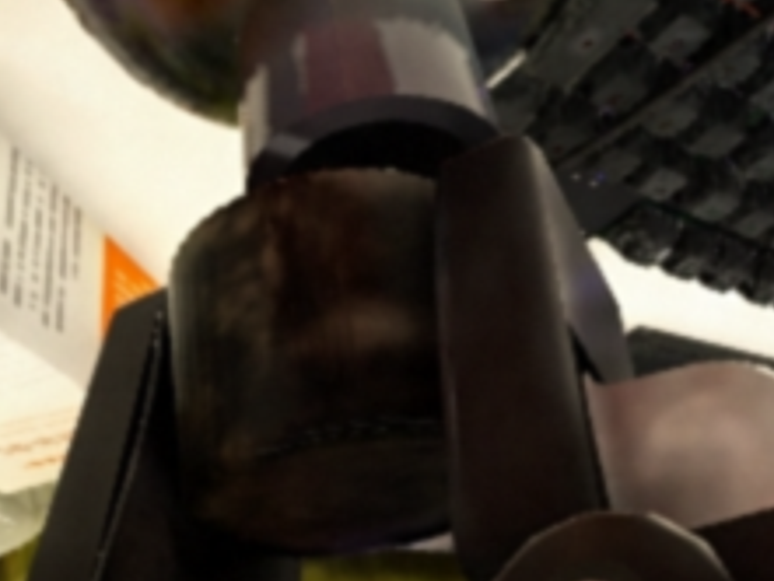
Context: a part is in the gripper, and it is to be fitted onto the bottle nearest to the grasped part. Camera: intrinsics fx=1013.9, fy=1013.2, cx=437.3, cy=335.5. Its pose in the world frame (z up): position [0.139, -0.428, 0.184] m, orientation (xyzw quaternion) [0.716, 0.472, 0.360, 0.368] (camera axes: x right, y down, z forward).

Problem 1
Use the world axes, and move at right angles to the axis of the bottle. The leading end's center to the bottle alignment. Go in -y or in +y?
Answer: +y
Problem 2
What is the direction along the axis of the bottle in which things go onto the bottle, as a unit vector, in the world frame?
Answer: [0.00, 0.00, -1.00]
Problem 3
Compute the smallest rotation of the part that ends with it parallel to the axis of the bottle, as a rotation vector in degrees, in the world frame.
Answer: [0, 1, 0]
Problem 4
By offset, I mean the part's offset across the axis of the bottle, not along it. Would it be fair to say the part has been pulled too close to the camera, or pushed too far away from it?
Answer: pushed
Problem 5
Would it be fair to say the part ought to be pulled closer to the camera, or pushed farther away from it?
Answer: pulled
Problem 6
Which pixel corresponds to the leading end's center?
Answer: (335, 271)
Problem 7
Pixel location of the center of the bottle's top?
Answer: (378, 187)
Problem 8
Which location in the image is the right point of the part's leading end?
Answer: (495, 246)
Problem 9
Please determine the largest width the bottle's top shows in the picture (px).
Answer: 267 px
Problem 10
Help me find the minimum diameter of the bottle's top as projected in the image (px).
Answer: 162 px
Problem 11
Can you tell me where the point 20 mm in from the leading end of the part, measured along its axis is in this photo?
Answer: (368, 497)
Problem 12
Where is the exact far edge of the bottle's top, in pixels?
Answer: (386, 260)
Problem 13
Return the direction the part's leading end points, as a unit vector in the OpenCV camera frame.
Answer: [-0.17, -0.86, 0.48]
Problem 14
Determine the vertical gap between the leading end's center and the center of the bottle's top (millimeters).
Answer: 6 mm
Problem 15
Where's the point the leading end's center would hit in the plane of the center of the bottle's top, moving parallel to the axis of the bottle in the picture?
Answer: (326, 214)
